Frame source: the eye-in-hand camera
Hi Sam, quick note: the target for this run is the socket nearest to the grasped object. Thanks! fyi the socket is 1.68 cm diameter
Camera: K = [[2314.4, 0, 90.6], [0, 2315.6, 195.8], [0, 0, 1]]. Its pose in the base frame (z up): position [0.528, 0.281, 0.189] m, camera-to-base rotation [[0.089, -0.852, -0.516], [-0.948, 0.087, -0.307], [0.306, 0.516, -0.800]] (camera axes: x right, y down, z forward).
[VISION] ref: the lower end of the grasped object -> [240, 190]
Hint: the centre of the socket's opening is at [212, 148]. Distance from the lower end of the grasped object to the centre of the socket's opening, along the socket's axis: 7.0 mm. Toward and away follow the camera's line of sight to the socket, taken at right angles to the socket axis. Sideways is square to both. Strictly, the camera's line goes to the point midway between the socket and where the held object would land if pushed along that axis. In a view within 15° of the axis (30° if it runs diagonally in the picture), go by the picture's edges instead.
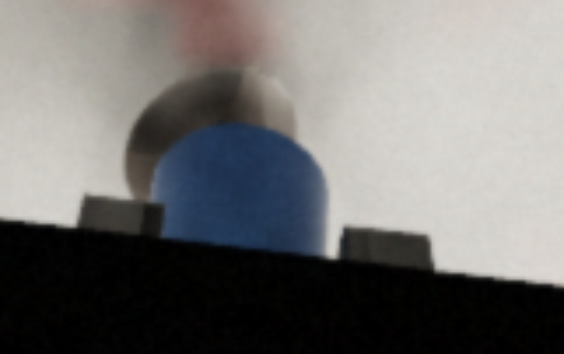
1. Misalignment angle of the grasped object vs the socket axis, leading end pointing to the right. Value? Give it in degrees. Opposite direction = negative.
+24
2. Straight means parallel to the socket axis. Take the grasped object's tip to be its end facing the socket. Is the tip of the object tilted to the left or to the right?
The tip is tilted to the right.
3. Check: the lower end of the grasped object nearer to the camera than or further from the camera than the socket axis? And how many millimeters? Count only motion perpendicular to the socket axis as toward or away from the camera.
0 mm
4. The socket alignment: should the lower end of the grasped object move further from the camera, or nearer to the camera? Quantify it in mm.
0 mm
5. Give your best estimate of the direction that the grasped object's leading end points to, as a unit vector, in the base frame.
[0.16, -0.39, -0.91]
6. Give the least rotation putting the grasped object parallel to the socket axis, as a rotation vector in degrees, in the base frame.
[23, 9, 0]
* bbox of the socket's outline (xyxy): [126, 68, 297, 225]
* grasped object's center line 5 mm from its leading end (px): [237, 226]
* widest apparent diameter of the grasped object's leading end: 177 px
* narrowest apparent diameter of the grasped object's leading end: 135 px
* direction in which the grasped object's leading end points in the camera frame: [0.11, -0.64, 0.76]
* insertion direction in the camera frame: [-0.31, -0.52, 0.80]
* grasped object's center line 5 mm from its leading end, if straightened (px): [261, 219]
